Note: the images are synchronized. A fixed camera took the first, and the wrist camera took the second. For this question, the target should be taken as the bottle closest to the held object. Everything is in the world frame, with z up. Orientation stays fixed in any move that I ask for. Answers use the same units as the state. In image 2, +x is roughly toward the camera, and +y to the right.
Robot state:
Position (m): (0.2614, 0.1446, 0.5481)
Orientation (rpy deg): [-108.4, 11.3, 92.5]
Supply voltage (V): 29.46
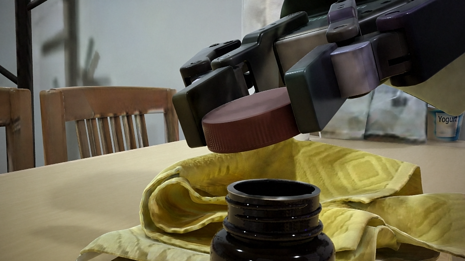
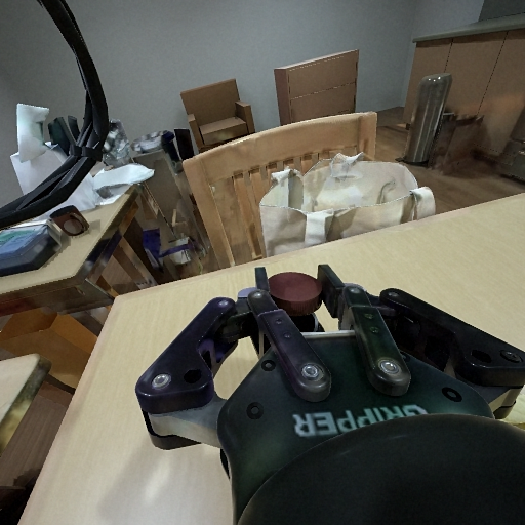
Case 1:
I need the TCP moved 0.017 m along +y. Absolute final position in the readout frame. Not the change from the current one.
(0.2614, 0.1616, 0.5481)
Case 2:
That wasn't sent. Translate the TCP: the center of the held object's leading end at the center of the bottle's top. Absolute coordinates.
(0.2677, 0.1430, 0.5266)
